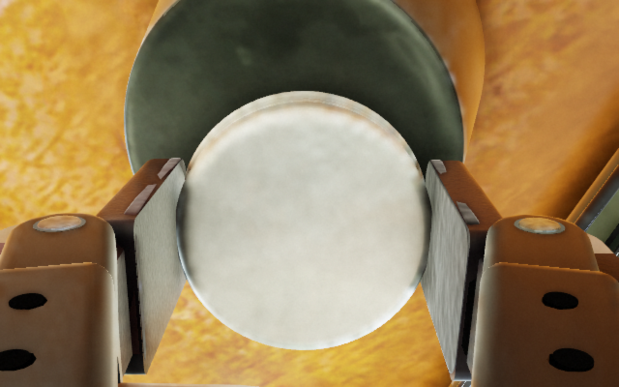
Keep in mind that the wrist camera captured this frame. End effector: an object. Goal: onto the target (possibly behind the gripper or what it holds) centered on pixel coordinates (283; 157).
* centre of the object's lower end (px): [303, 213]
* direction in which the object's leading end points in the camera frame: [-0.01, -0.29, 0.96]
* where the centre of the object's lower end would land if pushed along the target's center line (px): [314, 177]
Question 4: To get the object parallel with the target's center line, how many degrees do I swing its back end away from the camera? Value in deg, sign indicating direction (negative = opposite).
19
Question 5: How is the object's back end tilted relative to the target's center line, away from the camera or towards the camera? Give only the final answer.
towards
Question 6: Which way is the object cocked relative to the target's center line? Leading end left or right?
left
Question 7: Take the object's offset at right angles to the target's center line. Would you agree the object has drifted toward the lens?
No
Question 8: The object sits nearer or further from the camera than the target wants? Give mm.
Further, 2 mm.
